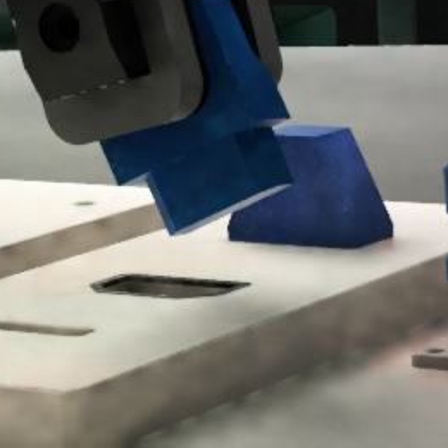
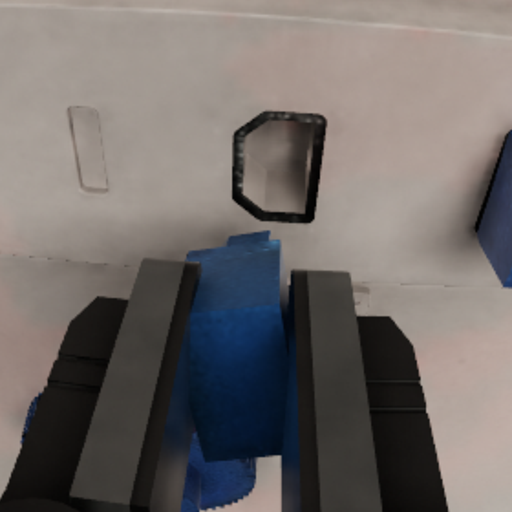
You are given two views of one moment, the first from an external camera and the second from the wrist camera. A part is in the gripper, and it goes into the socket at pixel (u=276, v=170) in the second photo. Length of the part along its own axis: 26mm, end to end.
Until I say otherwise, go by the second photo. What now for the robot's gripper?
Swing the part's tail end 25° away from the camera, pivoting on its leading end. Shift the part 3 mm right and 13 mm towards the camera. Then push it straight in.
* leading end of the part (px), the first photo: (229, 211)
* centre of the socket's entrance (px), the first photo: (162, 286)
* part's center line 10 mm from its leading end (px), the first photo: (198, 141)
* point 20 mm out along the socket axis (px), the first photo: (155, 139)
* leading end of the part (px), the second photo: (250, 286)
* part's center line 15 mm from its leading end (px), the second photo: (245, 338)
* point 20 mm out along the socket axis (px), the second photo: (269, 277)
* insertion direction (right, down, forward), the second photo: [0.04, -0.65, 0.76]
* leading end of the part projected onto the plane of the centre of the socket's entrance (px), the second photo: (255, 229)
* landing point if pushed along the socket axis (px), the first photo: (233, 297)

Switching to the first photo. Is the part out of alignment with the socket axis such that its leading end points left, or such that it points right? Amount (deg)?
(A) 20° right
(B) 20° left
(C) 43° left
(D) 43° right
A

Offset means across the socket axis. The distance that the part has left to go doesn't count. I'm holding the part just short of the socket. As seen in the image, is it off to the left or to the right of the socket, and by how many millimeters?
To the right, 9 mm
